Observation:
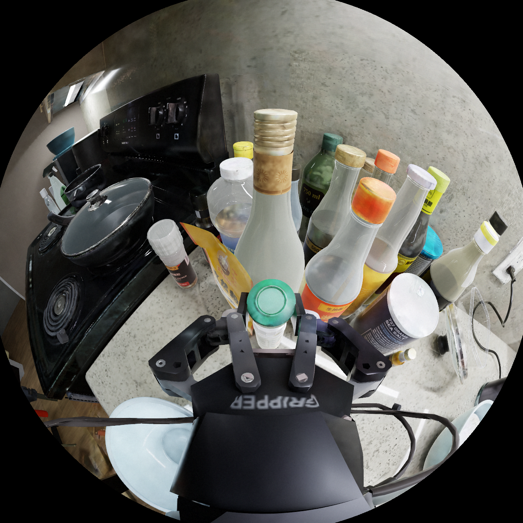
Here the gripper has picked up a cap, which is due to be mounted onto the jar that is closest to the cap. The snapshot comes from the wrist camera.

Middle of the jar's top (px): (269, 316)
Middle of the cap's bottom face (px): (271, 306)
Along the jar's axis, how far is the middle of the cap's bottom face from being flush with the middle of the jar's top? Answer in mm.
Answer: Hard to tell from this far: probably 24 to 45 mm. A closer look would settle it.
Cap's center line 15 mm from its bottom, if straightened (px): (272, 299)
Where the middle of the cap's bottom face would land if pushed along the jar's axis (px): (269, 318)
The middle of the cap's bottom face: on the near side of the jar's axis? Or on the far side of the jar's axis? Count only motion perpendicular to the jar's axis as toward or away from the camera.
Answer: Near side
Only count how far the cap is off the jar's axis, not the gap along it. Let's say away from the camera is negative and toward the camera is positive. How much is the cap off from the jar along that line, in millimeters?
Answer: +1.8 mm
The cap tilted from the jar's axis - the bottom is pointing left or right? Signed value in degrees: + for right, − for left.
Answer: -1
